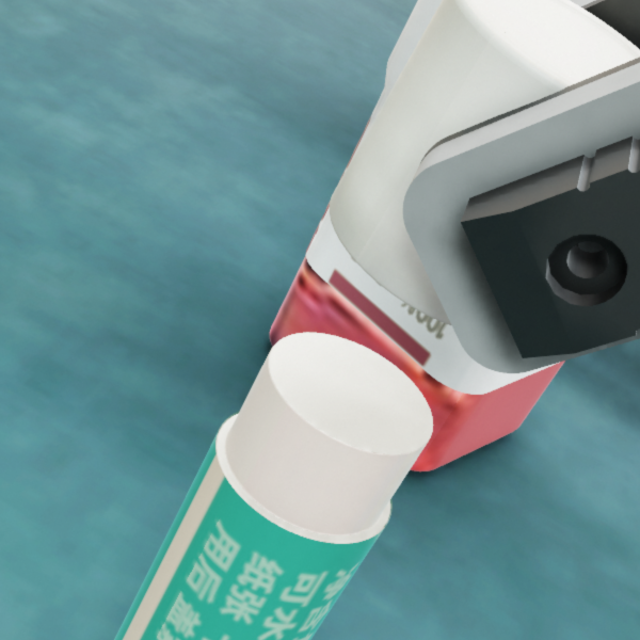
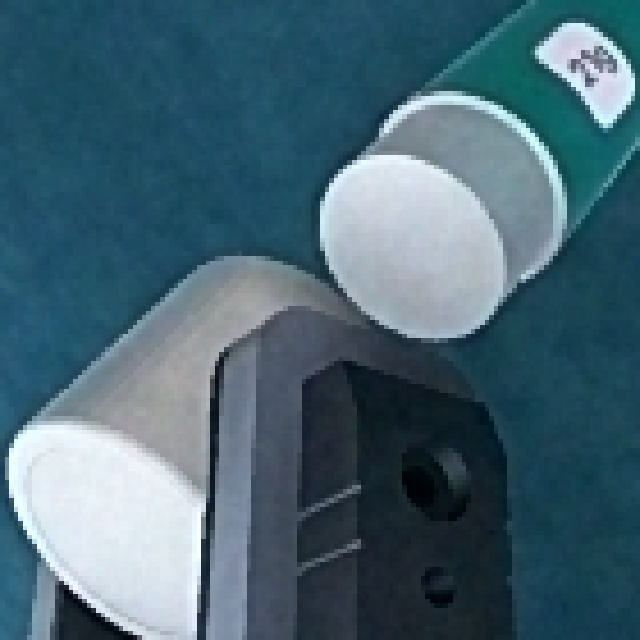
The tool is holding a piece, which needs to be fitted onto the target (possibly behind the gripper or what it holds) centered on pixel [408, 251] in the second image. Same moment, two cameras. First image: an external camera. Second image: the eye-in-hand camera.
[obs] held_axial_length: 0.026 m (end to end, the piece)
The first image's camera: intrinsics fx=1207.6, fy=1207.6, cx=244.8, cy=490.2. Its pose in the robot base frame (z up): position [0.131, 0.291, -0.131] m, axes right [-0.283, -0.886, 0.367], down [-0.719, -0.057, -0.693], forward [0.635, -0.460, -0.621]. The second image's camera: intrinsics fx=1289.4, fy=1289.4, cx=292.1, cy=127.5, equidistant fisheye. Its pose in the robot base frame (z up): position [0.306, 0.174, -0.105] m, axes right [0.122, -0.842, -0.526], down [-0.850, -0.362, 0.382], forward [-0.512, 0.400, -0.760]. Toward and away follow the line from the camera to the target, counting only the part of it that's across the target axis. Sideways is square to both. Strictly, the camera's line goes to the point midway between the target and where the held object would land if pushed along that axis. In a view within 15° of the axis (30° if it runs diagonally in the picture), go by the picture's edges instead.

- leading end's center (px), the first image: [432, 255]
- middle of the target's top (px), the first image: [352, 389]
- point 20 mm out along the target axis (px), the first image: [429, 254]
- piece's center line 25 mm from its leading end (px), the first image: [567, 49]
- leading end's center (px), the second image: [284, 369]
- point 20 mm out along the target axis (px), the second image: [310, 348]
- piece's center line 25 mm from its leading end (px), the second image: [129, 539]
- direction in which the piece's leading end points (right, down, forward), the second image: [0.50, -0.44, 0.75]
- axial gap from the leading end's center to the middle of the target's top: 21.4 mm
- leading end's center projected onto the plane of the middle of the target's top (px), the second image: [392, 264]
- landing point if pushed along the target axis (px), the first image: [348, 402]
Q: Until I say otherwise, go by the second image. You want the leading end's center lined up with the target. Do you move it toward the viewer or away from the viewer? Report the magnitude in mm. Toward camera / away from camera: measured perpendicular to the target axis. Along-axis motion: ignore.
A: toward, 2.9 mm
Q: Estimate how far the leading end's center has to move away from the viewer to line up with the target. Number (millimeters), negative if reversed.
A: -2.9
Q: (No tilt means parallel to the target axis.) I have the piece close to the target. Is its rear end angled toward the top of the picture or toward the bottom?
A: Bottom
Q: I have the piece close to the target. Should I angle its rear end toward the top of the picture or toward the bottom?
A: Top
